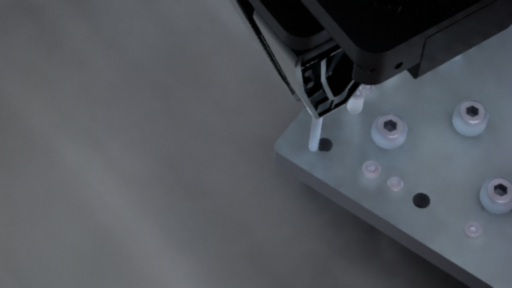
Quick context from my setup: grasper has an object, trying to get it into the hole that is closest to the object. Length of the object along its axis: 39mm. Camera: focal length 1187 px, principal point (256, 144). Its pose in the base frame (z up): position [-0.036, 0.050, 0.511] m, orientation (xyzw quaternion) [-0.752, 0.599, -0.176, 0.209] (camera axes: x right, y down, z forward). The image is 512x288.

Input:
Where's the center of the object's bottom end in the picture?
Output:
(313, 148)
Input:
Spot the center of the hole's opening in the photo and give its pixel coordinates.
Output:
(324, 144)
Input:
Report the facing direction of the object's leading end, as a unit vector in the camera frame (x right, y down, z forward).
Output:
[-0.03, 0.52, 0.85]
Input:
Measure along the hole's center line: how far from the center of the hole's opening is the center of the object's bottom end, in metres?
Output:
0.0023 m
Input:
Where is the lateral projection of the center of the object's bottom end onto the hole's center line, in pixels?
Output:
(324, 141)
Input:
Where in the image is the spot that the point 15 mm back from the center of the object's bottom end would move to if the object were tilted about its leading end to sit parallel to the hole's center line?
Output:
(315, 125)
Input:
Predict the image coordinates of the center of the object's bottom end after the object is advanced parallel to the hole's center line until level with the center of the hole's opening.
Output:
(313, 151)
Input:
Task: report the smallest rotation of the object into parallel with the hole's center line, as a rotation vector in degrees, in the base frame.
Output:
[-1, 0, 0]
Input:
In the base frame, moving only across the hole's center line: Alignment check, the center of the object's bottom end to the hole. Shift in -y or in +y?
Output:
-y
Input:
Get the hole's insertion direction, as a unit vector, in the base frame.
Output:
[0.00, 0.00, -1.00]
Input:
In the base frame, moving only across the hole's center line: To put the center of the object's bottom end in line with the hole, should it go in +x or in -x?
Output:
+x
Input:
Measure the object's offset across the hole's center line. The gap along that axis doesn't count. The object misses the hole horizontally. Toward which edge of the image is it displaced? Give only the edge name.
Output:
left
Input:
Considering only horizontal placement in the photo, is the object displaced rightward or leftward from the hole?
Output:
It's displaced leftward.
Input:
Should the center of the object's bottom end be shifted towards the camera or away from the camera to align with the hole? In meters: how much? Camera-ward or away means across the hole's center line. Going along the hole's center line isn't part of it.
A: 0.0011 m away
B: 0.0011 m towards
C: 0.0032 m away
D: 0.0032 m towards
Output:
C
